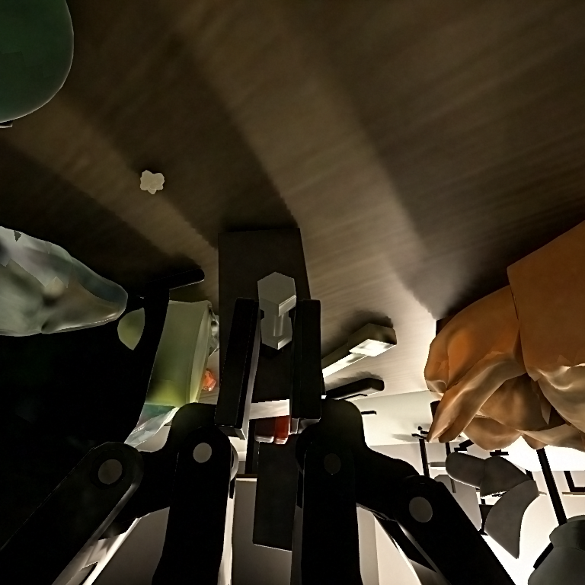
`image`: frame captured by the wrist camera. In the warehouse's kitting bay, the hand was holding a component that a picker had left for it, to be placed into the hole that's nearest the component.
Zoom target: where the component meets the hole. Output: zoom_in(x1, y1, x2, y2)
zoom_in(210, 290, 360, 440)
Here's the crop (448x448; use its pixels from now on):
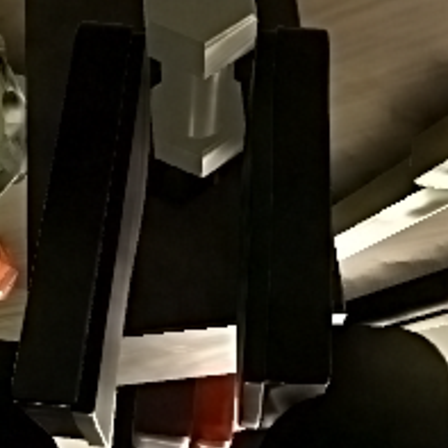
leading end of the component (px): (197, 132)
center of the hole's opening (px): (175, 162)
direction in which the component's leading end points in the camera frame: [-0.04, 0.54, 0.84]
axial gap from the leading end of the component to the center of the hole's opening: 17.5 mm
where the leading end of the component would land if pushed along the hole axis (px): (197, 185)

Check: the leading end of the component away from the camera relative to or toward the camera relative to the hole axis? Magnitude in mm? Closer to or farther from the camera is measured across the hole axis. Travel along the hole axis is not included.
toward, 3.4 mm

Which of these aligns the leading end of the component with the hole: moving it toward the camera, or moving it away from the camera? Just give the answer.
away

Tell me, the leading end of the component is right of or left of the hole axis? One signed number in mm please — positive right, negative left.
2.8

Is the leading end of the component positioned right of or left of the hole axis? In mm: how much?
right, 2.8 mm
